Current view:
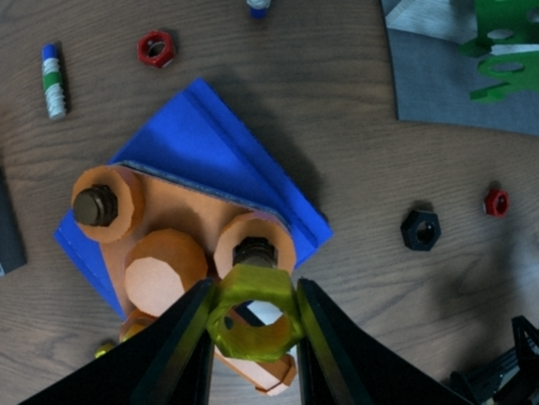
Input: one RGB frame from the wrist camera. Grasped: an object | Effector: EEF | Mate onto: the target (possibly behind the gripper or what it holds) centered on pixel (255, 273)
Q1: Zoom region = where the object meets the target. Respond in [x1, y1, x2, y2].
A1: [180, 240, 310, 370]
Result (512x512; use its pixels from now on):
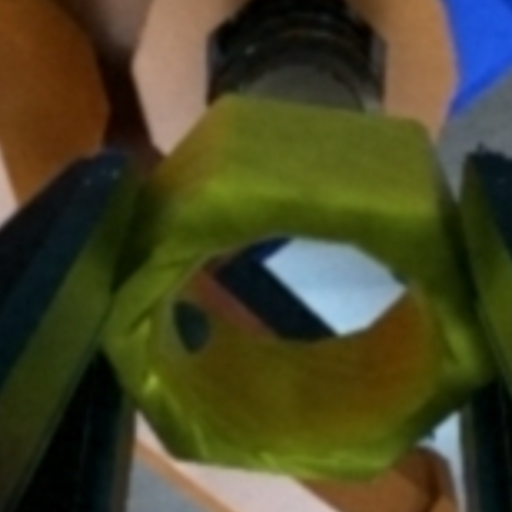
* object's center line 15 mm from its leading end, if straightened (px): (300, 332)
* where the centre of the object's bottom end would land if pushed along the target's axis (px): (296, 131)
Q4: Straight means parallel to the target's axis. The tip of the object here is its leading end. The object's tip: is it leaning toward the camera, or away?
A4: toward
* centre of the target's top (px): (298, 131)
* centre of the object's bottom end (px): (298, 245)
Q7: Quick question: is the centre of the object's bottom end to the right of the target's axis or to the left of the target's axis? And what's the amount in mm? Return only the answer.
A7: left, 0.2 mm
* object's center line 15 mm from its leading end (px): (295, 346)
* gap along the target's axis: 28.1 mm
